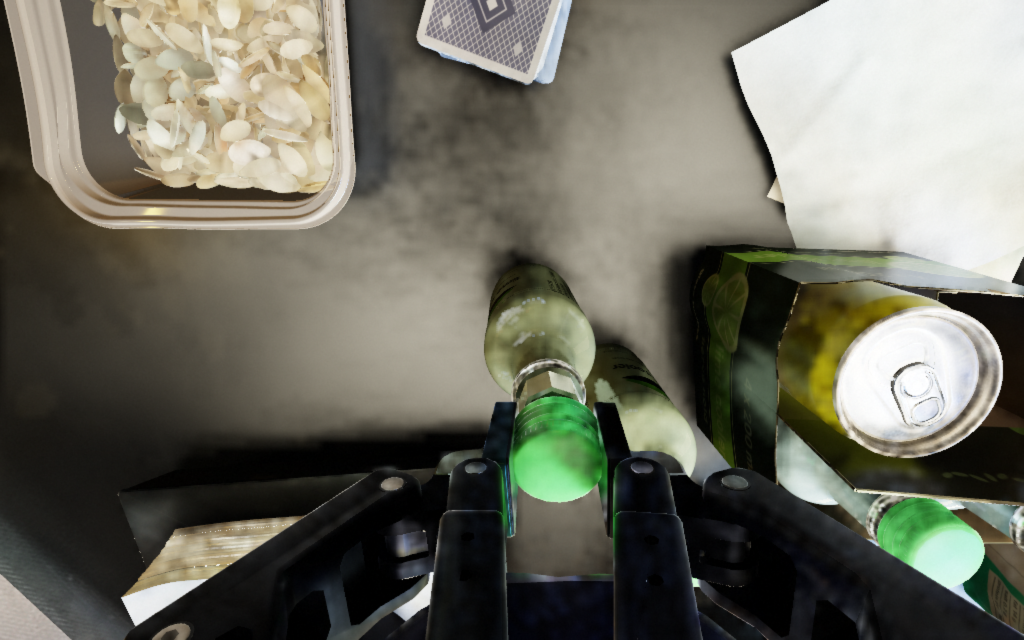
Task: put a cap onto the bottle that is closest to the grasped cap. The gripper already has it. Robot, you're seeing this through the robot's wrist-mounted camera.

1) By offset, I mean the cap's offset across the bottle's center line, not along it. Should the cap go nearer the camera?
Yes
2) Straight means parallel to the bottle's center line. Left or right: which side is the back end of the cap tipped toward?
Left
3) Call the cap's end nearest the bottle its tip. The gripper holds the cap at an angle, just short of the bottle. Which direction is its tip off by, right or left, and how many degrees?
Right, 6.0 degrees
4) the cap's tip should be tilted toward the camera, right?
no
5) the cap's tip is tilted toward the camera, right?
yes
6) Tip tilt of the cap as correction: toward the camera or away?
As correction, the tip should be tilted 9.0° away from the camera.
